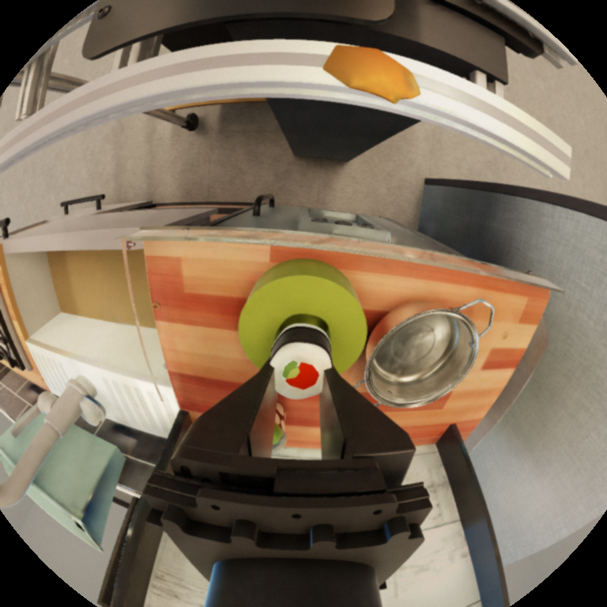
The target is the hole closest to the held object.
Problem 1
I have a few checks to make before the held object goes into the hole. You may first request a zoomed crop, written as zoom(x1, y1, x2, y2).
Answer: zoom(230, 250, 370, 390)
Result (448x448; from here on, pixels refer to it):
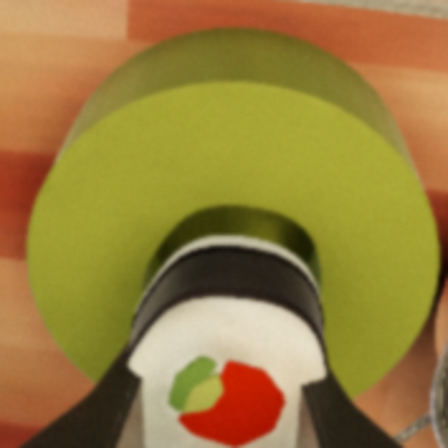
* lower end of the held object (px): (228, 316)
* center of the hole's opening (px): (231, 281)
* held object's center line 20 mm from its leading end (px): (224, 368)
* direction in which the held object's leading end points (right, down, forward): [0.02, -0.26, 0.97]
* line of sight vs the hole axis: 34°
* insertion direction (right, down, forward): [0.02, -0.44, 0.90]
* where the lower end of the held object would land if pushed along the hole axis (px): (229, 280)
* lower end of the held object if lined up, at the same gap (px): (230, 317)

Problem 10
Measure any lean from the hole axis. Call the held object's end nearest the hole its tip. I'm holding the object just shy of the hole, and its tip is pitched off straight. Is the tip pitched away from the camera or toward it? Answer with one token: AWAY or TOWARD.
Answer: AWAY

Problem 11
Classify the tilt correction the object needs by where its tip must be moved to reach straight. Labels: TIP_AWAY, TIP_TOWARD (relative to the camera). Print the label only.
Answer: TIP_TOWARD

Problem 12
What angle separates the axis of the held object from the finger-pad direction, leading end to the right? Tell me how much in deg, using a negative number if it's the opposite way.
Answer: 1

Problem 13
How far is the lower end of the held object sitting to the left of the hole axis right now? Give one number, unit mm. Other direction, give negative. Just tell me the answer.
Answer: 0.4
